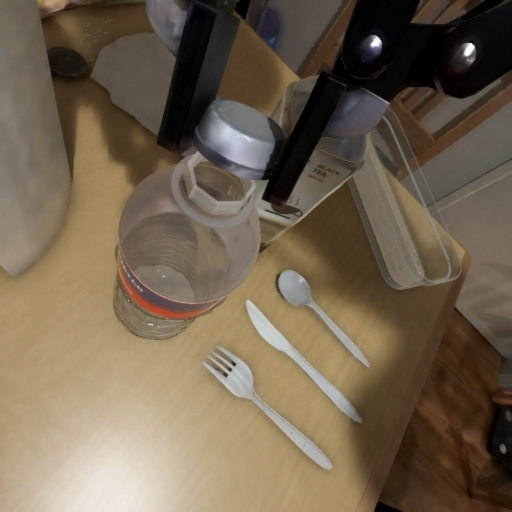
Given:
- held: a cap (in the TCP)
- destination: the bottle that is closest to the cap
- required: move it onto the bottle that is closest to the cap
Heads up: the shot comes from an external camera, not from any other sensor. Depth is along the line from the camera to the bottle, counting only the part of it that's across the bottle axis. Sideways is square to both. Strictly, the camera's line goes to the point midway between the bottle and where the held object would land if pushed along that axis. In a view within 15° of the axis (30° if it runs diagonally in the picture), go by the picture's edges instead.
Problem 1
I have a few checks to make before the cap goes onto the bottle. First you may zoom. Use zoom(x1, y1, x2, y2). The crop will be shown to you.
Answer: zoom(140, 90, 320, 270)
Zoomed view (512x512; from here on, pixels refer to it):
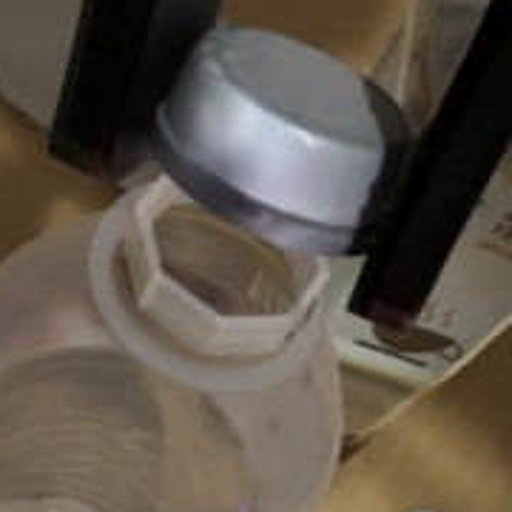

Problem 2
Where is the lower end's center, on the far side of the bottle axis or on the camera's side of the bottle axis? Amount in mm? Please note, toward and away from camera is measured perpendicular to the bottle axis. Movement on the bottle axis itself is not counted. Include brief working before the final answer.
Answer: Lower end at [275, 178], bottle at [236, 239]
Gap along the axis ≈ 7.4 mm
Pushed straight on, it lands at [255, 216]
Its miss has a component of 29.5 px away from the camera
Scale that way ≈ 6.46 px/mm
Offset = 29.5 / 6.46 = 4.6 mm
Answer: Far side, 4.6 mm

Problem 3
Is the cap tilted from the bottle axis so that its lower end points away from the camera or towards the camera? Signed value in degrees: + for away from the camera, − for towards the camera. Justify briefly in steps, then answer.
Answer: If it were straight, the cap would be seen about 43° from end-on
It's seen about 66° from end-on
Its top leans 66 - 43 = 23° away from the camera, so its lower end points towards the camera
Answer: -23

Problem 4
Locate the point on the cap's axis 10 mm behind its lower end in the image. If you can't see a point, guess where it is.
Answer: [308, 97]

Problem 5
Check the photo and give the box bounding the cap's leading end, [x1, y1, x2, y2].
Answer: [148, 109, 392, 256]

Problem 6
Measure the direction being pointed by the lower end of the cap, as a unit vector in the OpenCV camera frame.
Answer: [-0.39, 0.68, 0.62]

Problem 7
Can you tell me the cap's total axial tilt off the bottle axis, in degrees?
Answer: 24°
